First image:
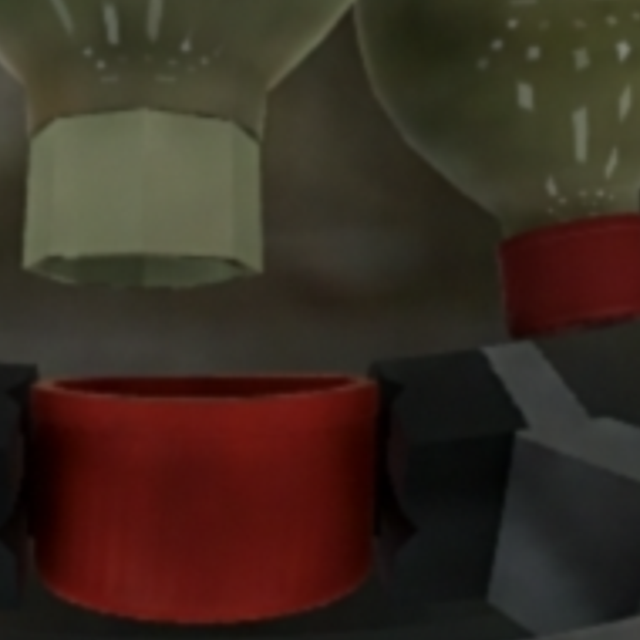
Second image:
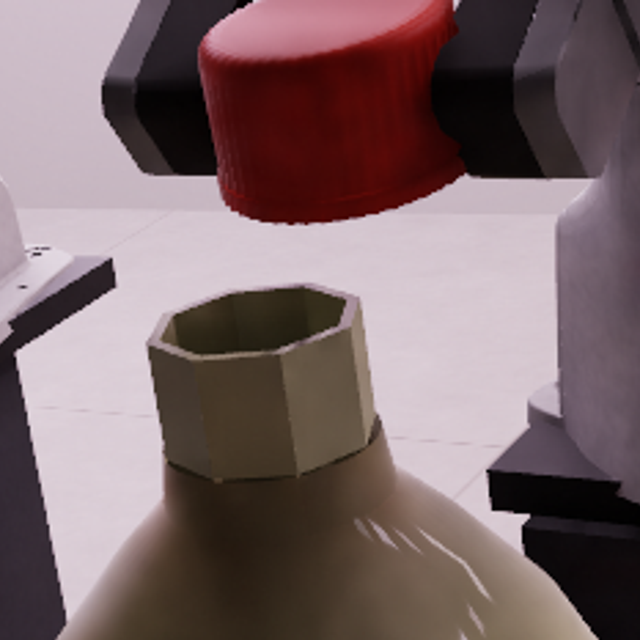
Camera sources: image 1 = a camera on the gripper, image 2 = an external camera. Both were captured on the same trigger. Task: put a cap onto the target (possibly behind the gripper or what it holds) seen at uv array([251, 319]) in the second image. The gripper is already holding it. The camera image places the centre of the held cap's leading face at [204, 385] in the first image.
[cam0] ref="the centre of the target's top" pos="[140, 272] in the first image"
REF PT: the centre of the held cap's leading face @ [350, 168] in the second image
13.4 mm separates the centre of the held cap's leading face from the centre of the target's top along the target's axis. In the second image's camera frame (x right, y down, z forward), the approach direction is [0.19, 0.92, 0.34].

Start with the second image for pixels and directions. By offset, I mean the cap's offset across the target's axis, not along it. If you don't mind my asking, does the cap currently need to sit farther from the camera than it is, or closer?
closer
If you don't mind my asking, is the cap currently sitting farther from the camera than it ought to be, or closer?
farther
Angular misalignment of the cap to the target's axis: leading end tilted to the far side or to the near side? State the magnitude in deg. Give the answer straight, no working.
6° to the far side
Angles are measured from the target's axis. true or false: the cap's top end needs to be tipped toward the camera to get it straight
false
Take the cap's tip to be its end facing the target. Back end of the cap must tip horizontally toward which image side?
Right
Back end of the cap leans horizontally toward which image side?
Left
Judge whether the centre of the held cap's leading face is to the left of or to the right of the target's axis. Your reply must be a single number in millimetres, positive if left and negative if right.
-13.7
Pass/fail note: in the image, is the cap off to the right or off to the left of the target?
Off to the right
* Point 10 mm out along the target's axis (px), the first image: [138, 362]
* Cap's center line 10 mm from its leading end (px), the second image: [335, 89]
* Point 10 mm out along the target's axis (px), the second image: [239, 238]
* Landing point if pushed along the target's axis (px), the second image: [364, 275]
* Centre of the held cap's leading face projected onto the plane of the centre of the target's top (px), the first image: [204, 245]
